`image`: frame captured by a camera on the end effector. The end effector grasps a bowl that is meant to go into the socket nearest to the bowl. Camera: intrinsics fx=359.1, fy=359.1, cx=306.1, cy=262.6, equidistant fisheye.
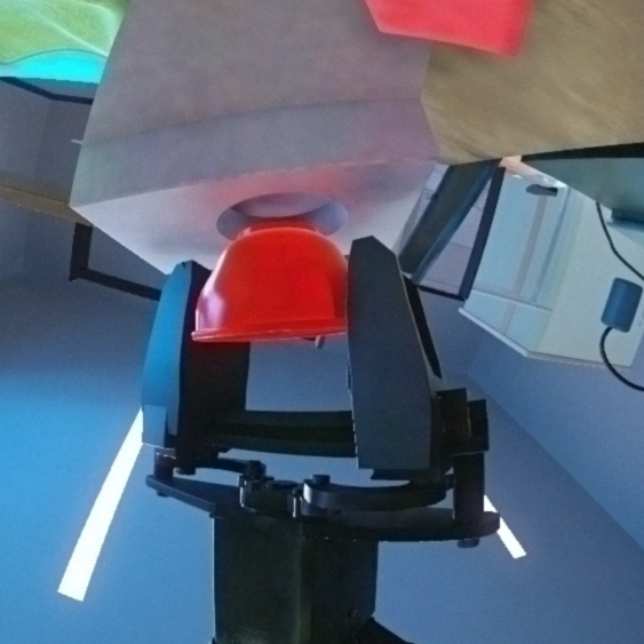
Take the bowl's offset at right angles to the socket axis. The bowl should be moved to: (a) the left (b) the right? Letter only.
b
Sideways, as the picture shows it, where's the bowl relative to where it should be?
Too far left
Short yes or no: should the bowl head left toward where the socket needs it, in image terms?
No
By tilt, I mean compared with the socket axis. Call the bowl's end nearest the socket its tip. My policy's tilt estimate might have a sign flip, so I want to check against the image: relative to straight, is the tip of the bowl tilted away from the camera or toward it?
The tip is tilted toward the camera.
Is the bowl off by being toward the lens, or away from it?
Toward the lens, 6.8 mm.
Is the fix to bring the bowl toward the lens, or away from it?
Away from the lens, 6.8 mm.
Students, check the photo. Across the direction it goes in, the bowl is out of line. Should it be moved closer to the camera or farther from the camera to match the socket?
Farther
